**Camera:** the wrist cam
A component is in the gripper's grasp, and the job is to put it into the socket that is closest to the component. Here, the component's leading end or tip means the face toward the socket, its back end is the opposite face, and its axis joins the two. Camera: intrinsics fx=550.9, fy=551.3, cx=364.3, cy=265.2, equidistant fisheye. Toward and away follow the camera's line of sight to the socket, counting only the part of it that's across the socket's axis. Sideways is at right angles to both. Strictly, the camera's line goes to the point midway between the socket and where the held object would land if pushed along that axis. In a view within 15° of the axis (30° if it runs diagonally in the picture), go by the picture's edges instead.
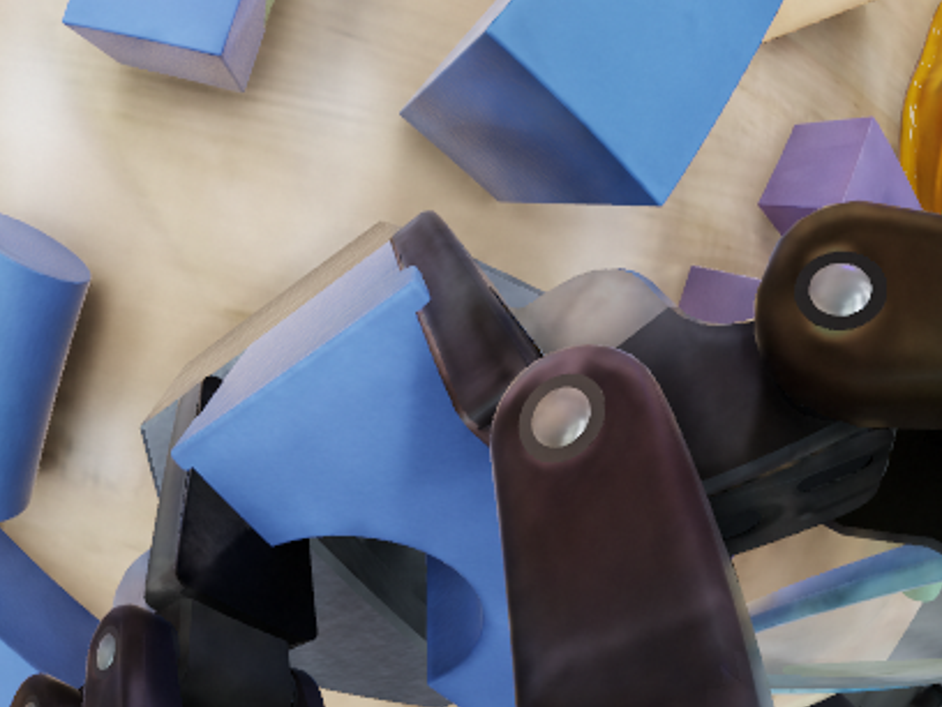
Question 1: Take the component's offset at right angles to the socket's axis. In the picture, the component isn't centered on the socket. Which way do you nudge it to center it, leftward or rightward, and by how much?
Leftward, 11 mm
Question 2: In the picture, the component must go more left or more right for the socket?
More left
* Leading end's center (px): (448,439)
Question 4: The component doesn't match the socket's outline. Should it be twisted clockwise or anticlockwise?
clockwise
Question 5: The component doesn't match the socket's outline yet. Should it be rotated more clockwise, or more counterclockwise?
It should be rotated more clockwise.
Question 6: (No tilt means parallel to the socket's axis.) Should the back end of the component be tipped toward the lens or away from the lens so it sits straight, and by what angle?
Toward the lens, 2°
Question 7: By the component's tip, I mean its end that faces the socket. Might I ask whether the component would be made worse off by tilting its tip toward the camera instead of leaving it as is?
Yes
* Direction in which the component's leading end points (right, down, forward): [0.08, -0.23, 0.97]
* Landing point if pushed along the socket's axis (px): (442,428)
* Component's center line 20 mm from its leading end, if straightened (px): (478,490)
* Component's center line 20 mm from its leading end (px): (455,503)
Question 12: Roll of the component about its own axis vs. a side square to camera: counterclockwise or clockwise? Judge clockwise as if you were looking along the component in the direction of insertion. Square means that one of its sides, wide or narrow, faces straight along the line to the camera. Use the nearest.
Counterclockwise
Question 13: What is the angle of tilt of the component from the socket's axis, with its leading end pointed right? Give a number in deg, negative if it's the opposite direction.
12
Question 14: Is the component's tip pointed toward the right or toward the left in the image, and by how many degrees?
Toward the right, 12°
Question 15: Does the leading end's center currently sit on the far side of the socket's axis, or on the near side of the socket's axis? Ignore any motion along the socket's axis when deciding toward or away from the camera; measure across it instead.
Near side
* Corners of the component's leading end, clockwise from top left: (246,344), (413,222), (615,506), (469,588)
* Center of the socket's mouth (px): (434,535)
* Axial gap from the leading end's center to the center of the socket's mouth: 5 mm
